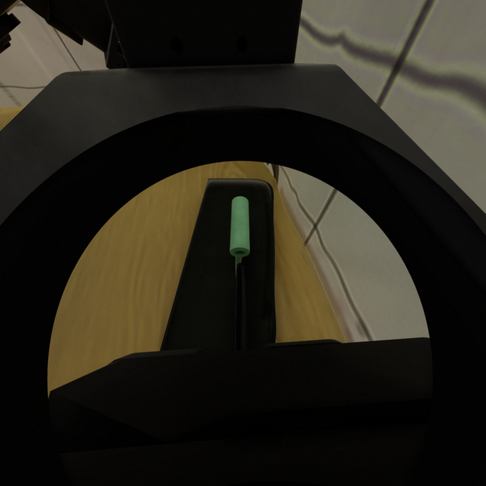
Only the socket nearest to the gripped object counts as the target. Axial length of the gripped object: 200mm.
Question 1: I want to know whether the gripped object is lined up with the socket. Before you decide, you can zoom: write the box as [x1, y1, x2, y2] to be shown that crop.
[190, 220, 290, 320]
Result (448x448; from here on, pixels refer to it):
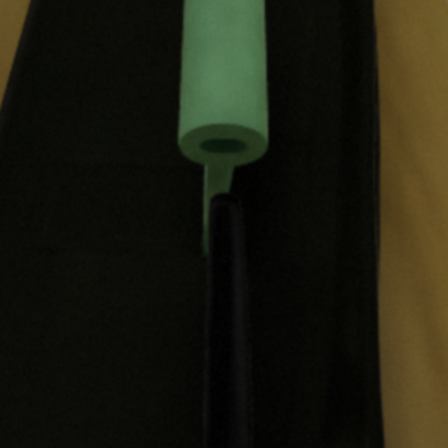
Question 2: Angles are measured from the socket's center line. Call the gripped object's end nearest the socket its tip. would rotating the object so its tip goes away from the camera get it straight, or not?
yes
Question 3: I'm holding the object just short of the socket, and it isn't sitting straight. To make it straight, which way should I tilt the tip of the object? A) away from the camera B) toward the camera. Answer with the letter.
A
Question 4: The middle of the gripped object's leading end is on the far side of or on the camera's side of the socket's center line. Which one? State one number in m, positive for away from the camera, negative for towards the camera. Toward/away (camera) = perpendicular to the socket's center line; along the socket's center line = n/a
-0.002
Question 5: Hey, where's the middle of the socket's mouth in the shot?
[223, 146]
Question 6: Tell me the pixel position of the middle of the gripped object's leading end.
[225, 192]
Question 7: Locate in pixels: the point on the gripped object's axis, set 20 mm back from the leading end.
[225, 340]
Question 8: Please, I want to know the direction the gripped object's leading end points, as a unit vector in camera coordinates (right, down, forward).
[-0.01, -0.95, 0.30]
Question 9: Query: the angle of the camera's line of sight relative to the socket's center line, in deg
61
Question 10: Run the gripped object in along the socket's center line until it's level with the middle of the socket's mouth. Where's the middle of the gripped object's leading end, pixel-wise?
[225, 140]
